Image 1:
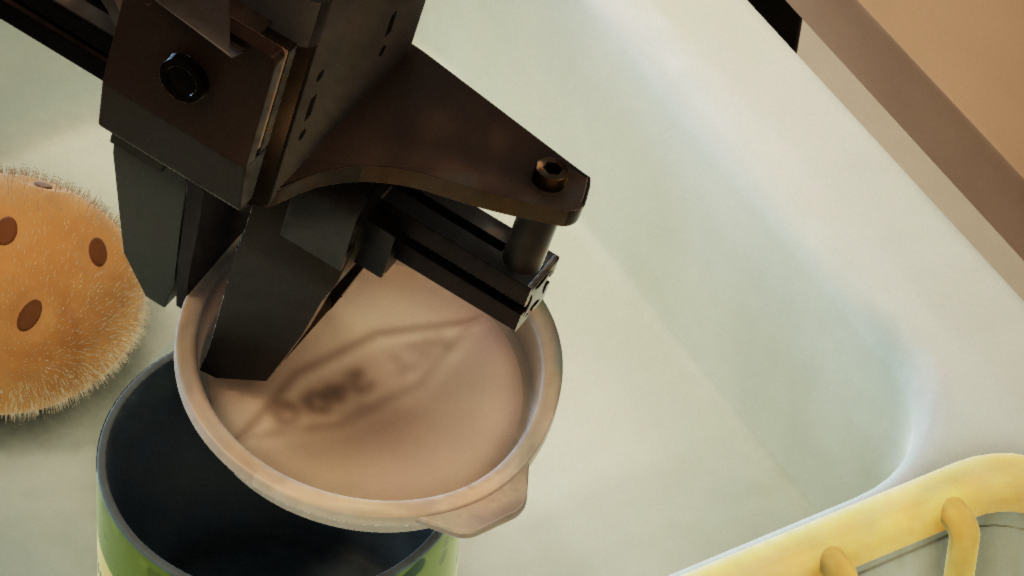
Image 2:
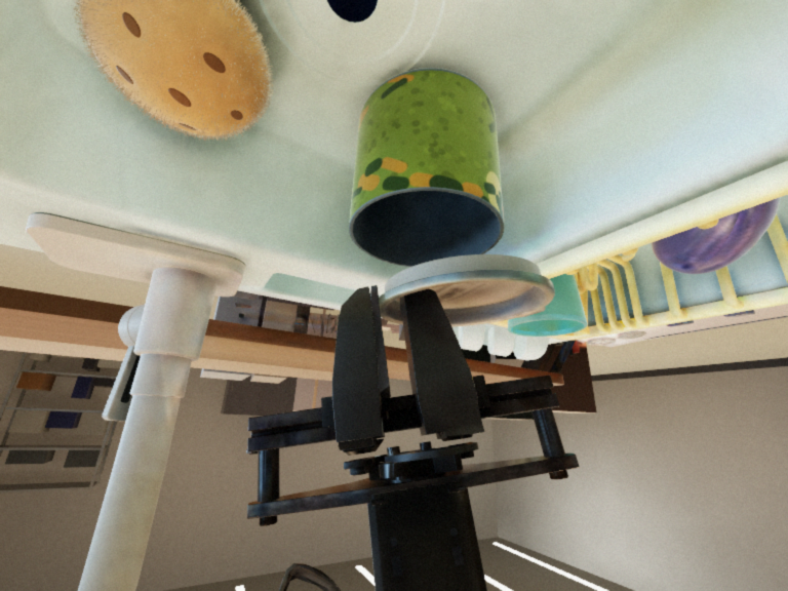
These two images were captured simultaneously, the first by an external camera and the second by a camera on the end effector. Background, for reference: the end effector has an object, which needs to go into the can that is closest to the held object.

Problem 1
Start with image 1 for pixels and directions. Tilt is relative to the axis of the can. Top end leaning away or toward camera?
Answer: toward
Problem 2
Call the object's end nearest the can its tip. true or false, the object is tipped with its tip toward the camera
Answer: false
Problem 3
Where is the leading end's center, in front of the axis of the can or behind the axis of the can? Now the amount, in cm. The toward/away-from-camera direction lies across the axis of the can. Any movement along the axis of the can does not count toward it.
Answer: In front, 0.40 cm
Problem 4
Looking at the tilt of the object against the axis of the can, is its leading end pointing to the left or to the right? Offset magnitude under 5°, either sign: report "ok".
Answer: ok
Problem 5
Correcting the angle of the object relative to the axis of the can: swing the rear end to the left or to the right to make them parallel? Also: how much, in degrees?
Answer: Left, 3°
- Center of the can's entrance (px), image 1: x=281, y=459
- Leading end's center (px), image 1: x=365, y=390
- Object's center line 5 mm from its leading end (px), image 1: x=367, y=372
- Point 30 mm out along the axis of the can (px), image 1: x=286, y=339
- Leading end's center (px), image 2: x=460, y=285
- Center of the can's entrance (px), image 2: x=424, y=236
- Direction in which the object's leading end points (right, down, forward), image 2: [-0.05, -0.95, 0.30]
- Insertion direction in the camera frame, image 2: [0.04, -0.94, 0.34]
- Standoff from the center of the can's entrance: 2.27 cm
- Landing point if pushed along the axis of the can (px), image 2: x=459, y=233
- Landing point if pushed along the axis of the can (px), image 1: x=359, y=480
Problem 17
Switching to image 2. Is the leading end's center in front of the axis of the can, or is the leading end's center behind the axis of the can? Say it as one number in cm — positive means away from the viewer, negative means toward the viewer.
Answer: -0.11
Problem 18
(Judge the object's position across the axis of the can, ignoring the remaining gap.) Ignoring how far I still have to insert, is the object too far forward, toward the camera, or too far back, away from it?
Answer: It's too far forward.
